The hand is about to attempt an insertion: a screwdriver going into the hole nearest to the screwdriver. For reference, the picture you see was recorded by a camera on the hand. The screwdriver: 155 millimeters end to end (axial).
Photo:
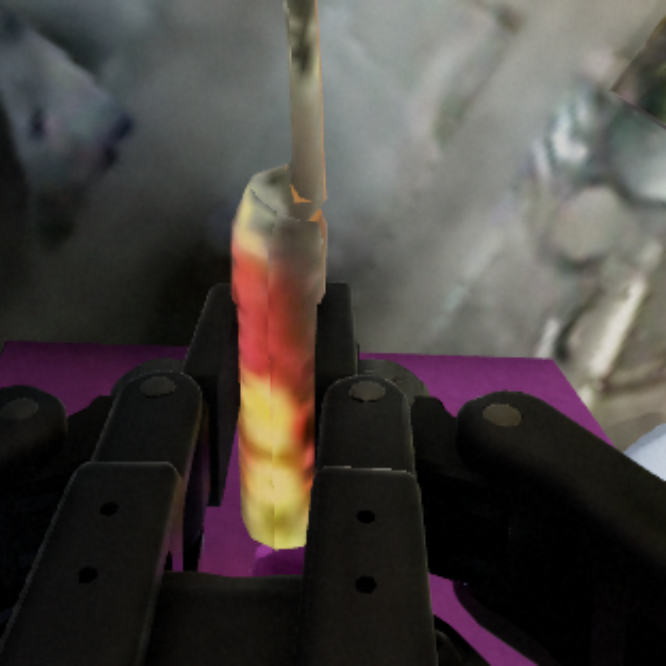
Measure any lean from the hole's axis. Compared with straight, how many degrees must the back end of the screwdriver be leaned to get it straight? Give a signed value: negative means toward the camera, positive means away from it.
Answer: +3°
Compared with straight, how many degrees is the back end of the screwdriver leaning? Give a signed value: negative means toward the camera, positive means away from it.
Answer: -3°
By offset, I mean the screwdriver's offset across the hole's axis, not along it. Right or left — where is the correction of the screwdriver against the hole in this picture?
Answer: Right
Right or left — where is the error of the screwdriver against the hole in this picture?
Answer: Left
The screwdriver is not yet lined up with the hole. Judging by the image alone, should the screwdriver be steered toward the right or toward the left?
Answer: Toward the right
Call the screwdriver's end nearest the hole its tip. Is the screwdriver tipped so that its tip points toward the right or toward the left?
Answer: Its tip points toward the right.
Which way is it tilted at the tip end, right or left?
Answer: right
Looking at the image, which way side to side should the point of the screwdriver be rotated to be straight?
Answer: Left
